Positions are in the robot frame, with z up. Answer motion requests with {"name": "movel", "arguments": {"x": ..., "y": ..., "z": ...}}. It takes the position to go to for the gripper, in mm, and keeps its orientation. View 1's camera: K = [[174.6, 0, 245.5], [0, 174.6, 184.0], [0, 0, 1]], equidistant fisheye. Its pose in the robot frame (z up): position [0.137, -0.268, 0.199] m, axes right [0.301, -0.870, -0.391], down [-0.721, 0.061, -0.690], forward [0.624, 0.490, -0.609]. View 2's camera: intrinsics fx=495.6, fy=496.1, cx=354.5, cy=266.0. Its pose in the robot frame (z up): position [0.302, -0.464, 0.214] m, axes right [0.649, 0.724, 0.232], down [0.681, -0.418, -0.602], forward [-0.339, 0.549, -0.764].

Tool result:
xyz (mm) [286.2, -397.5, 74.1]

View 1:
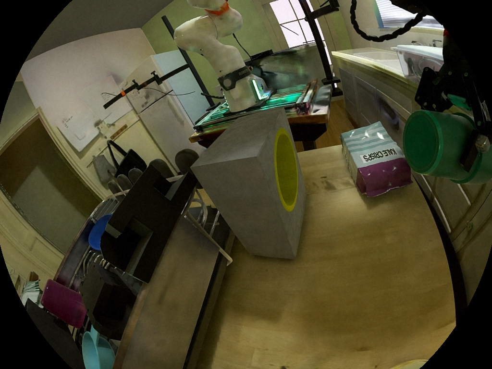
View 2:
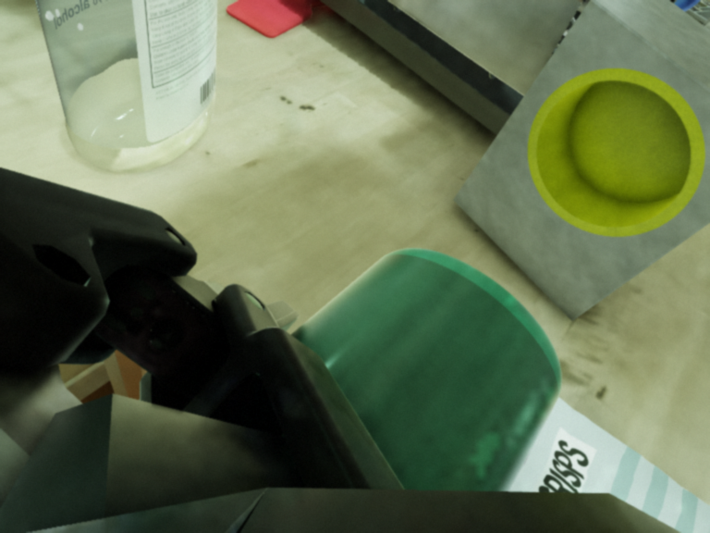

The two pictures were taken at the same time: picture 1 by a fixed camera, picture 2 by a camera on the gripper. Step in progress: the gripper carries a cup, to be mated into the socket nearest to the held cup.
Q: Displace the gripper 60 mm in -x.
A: {"name": "movel", "arguments": {"x": 226.2, "y": -397.5, "z": 74.1}}
